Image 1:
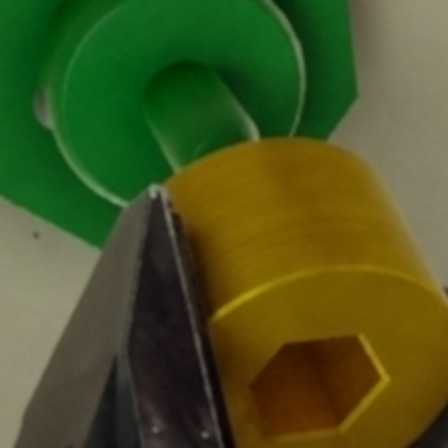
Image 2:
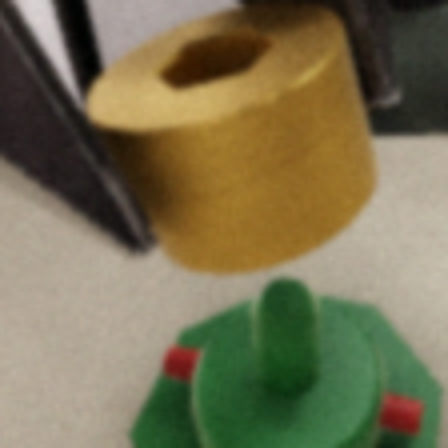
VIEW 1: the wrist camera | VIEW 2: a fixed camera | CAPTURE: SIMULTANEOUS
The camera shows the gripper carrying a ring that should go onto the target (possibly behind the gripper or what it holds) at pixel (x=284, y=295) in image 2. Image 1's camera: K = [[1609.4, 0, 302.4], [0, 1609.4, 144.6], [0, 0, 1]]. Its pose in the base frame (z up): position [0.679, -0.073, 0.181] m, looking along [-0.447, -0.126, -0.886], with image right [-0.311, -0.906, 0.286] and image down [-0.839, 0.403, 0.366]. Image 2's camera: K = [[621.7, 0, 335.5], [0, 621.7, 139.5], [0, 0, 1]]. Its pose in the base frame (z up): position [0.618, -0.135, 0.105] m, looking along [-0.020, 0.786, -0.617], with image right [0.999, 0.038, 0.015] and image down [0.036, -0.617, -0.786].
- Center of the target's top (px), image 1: [222, 160]
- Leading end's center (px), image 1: [257, 254]
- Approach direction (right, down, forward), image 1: [-0.29, -0.37, 0.89]
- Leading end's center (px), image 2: [265, 190]
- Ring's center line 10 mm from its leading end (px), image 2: [237, 115]
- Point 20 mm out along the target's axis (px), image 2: [278, 177]
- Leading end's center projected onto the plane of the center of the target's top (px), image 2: [272, 284]
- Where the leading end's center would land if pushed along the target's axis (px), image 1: [213, 182]
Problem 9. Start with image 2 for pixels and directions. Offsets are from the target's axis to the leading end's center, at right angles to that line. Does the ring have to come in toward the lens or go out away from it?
in
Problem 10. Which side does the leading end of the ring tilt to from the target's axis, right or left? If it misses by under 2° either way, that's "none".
Right
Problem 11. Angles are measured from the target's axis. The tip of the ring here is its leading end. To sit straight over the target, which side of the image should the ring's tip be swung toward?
Left
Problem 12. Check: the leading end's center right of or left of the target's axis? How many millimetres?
Left, 1.5 mm
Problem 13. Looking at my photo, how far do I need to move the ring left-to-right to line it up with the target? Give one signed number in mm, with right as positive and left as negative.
+1.5 mm
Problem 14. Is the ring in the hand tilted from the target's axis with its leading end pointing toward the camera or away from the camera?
Toward
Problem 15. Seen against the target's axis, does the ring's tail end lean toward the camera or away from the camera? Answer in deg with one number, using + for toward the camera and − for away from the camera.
-7
